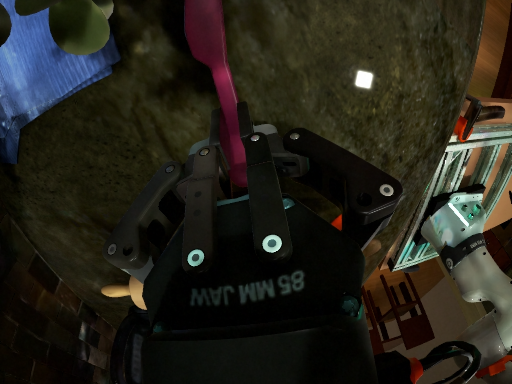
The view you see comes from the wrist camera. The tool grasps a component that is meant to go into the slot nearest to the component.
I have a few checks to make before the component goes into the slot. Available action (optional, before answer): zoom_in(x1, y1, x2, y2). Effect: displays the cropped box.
zoom_in(180, 90, 320, 230)
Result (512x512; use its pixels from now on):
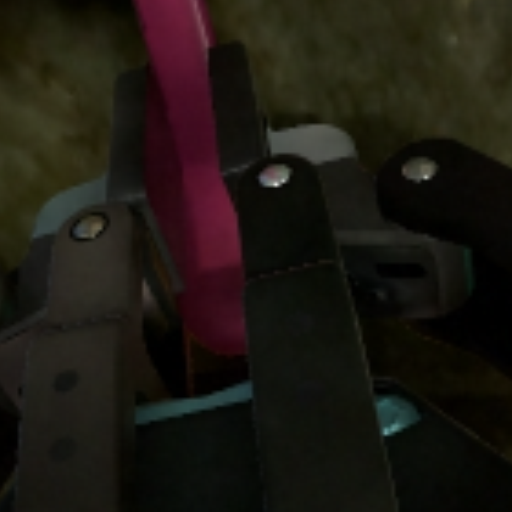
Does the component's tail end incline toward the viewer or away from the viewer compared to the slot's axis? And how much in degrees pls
Toward, 0.6 degrees
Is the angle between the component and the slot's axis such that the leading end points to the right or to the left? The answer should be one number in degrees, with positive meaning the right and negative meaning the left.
+0.7
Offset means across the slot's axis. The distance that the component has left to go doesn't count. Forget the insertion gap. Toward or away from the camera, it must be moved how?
Toward the camera
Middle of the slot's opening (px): (206, 387)
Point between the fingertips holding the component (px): (194, 102)
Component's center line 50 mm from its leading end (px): (195, 146)
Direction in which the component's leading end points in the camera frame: [0.16, 0.74, 0.65]
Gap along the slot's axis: 3.6 mm
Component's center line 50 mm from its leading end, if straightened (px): (198, 144)
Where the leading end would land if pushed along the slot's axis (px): (247, 365)
